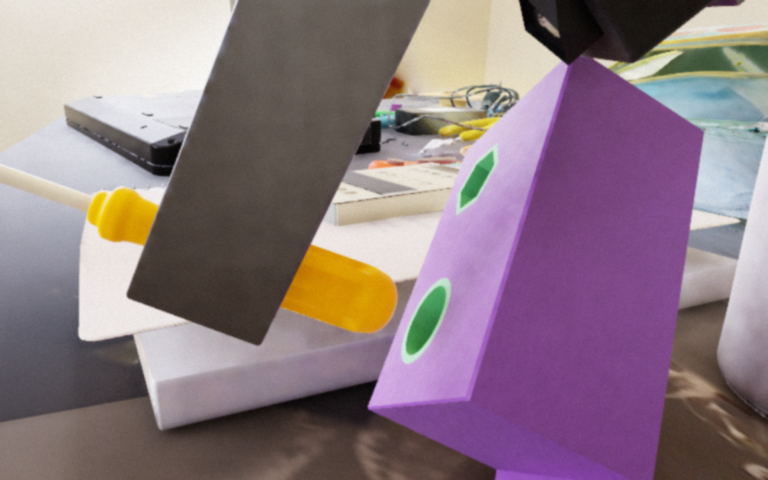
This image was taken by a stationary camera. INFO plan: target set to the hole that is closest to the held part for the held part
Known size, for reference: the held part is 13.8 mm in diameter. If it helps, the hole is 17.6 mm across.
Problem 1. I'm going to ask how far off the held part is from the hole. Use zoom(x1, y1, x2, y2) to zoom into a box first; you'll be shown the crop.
zoom(270, 170, 540, 440)
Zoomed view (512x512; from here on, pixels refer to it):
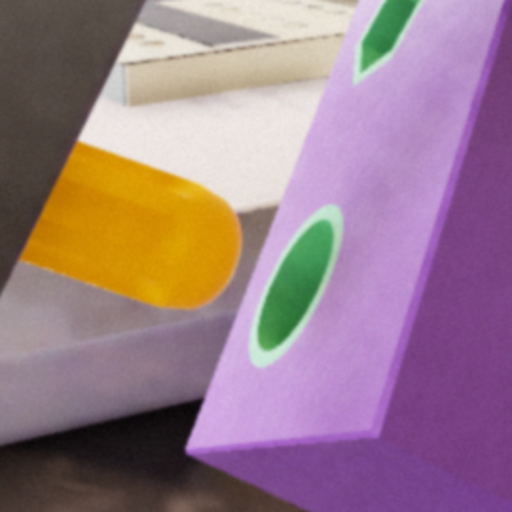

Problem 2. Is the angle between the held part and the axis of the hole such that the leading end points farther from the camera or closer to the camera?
farther

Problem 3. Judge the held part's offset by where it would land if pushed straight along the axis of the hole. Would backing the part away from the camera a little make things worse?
No

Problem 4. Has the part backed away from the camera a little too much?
No
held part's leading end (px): x=229, y=262
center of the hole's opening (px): x=294, y=284
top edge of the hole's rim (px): x=326, y=219
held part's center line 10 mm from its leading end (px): x=143, y=232
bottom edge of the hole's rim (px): x=261, y=349
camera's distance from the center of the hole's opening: 12.7 cm
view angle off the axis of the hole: 72°
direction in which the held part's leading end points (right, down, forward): [0.91, 0.34, 0.22]
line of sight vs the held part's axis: 74°
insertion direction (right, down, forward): [0.87, 0.46, 0.18]
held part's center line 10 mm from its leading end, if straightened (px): x=148, y=220
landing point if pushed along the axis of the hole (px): x=320, y=308
